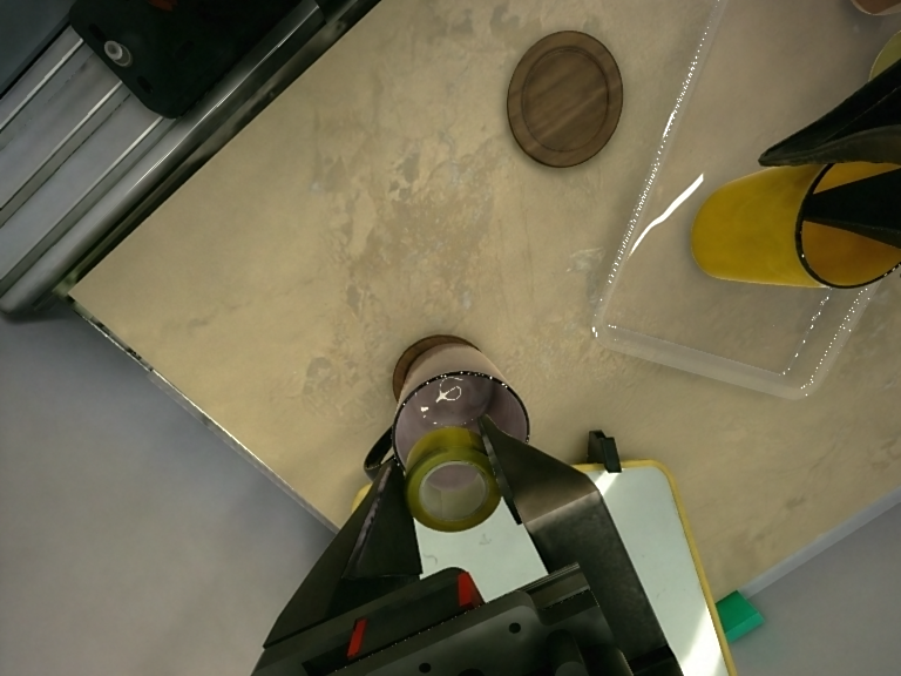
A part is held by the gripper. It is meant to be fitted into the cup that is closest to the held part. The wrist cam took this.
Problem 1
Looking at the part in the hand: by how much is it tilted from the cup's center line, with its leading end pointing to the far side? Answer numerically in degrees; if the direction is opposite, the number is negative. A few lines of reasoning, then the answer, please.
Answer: Leading end at (451, 467)
10 mm back along its center line: (452, 480)
If it were straight, that would be at (452, 480)
The difference has a component of 0.1 px to the far side
At about 1.75 px/mm, that's 0.1 / 1.75 = 0.1 mm
Its tail end leans asin(0.1 / 10) = 1° that way, so its leading end points to the near side
So: -1

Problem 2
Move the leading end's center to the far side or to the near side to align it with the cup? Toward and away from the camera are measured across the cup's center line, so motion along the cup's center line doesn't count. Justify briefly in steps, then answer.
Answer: Leading end at (451, 467), cup at (462, 436)
Gap along the axis ≈ 37.5 mm
Pushed straight in, it lands at (446, 429)
Its miss has a component of 8.8 px to the near side
Scale that way ≈ 1.39 px/mm
Offset = 8.8 / 1.39 = 6.3 mm
So: far side

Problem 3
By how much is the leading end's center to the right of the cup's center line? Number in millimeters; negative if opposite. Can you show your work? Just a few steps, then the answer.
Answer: Leading end at (451, 467), cup at (462, 436)
Gap along the axis ≈ 37.5 mm
Pushed straight in, it lands at (446, 429)
Its miss has a component of 14.2 px left
Scale that way ≈ 1.55 px/mm
Offset = 14.2 / 1.55 = 9.2 mm
So: -9.2

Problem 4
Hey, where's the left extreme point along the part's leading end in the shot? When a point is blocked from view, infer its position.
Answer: (406, 475)

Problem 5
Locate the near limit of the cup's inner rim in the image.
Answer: (452, 375)

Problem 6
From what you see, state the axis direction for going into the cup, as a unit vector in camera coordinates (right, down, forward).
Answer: [-0.08, -0.23, 0.97]

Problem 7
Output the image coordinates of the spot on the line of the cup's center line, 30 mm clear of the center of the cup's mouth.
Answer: (468, 465)

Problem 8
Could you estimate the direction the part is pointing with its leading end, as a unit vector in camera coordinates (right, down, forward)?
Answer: [-0.07, -0.24, 0.97]

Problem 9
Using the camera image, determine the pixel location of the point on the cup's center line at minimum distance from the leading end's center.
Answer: (470, 474)

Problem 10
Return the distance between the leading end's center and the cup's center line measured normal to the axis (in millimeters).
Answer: 11.2 mm
